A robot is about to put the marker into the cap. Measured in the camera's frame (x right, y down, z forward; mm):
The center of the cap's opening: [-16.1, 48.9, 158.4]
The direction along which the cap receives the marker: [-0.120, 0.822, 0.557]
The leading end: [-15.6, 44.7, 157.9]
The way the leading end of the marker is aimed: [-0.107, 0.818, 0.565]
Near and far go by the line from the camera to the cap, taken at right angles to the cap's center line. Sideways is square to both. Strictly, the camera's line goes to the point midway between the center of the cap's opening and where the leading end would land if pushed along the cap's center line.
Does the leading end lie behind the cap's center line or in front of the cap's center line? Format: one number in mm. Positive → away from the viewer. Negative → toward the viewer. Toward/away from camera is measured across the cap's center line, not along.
+2
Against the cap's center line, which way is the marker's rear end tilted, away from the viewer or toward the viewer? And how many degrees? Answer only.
0 degrees
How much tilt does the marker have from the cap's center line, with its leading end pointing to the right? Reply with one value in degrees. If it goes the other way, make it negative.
+1
